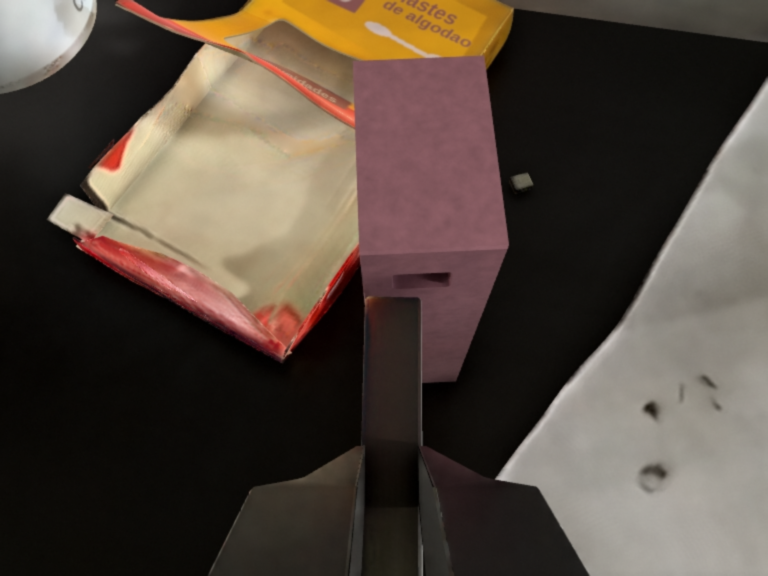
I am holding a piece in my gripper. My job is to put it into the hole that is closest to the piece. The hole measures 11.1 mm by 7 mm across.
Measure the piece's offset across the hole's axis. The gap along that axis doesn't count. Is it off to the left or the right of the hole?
left
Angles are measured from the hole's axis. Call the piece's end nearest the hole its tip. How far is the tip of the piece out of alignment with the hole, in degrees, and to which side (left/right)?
4 degrees, right
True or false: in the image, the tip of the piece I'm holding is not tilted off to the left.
True
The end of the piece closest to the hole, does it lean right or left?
It leans right.
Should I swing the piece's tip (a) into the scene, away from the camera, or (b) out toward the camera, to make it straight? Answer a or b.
a
